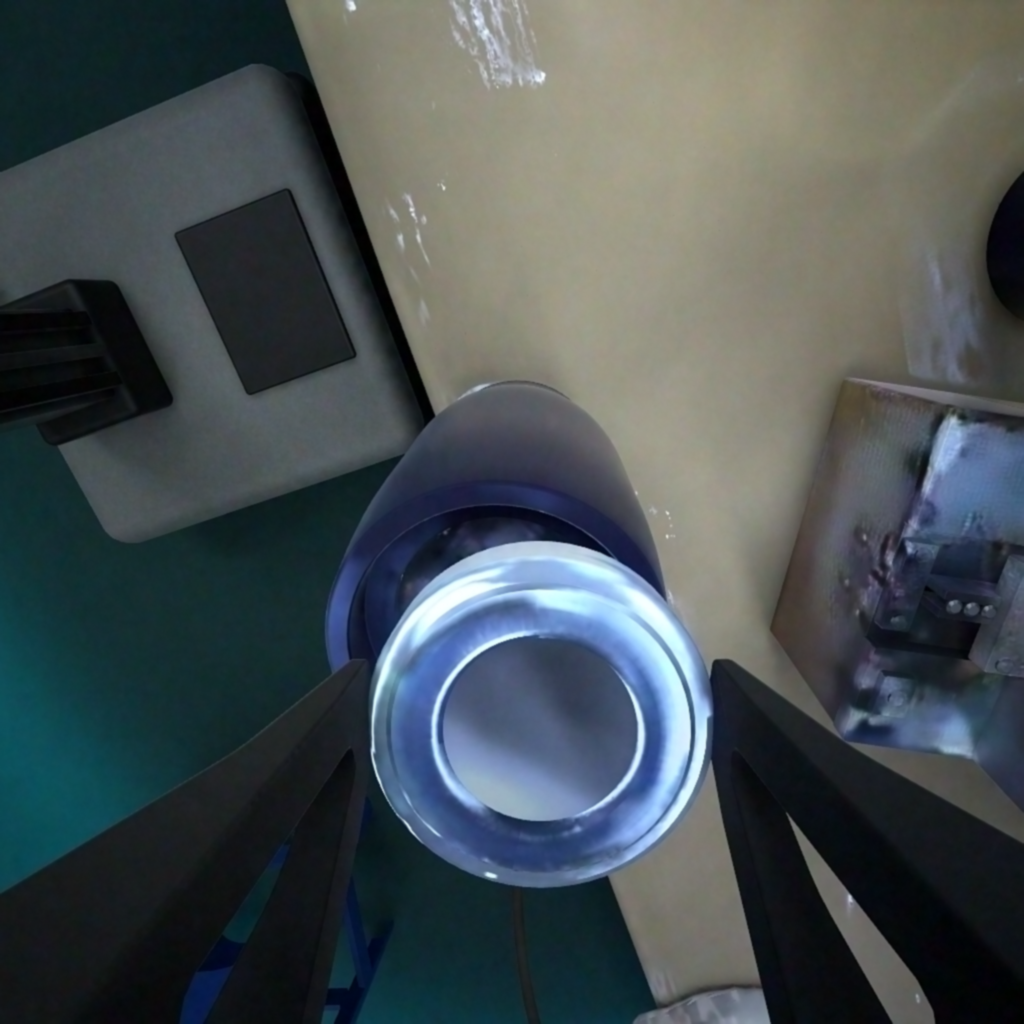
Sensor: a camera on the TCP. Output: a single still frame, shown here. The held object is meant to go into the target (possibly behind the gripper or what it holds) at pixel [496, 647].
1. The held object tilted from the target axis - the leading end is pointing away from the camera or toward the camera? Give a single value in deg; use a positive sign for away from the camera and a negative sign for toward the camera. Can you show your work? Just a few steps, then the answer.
If it were straight, the held object would be seen about 34° from end-on
It's seen about 24° from end-on
Its tail end leans 34 - 24 = 10° toward the camera, so its leading end points away from the camera
So: 10
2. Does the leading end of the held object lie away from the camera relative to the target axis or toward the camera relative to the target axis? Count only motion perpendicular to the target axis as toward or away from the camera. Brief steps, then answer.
Leading end at (538, 695), target at (496, 647)
Gap along the axis ≈ 12.7 mm
Pushed straight in, it lands at (538, 660)
Its miss has a component of 10.8 px away from the camera
Scale that way ≈ 4.25 px/mm
Offset = 10.8 / 4.25 = 2.5 mm
So: Away
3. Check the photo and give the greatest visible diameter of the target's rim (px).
300 px
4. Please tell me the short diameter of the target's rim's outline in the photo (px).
264 px
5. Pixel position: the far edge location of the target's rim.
(491, 772)
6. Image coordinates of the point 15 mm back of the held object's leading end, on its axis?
(539, 733)
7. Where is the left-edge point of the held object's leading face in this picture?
(381, 686)
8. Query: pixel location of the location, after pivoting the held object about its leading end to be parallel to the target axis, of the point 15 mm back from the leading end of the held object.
(538, 746)
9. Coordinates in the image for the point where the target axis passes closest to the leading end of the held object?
(493, 681)
